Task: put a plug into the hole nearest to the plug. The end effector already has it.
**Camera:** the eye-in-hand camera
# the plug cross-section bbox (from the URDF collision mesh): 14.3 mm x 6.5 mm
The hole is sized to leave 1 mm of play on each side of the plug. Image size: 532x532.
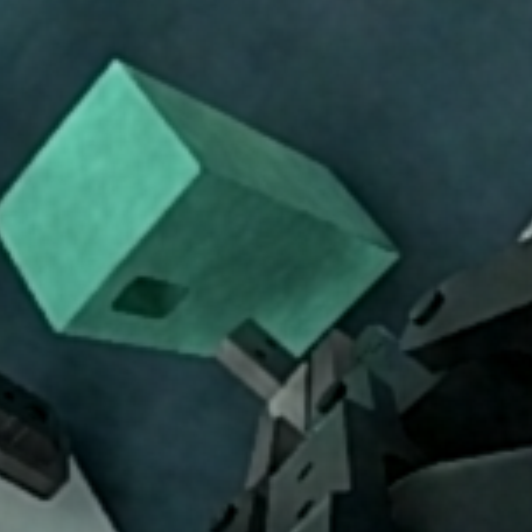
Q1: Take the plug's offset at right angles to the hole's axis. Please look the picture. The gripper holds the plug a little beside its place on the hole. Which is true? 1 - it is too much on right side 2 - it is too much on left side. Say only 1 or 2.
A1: 1
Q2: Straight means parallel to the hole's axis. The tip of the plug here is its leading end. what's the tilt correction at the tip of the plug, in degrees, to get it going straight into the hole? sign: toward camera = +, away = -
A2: -21.9°
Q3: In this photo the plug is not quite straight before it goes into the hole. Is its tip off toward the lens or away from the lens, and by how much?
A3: Toward the lens, 21.9°
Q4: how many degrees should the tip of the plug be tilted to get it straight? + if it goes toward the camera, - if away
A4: -21.9°
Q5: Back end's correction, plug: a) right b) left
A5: b
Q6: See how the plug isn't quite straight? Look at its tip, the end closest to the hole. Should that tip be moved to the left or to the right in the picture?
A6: Right
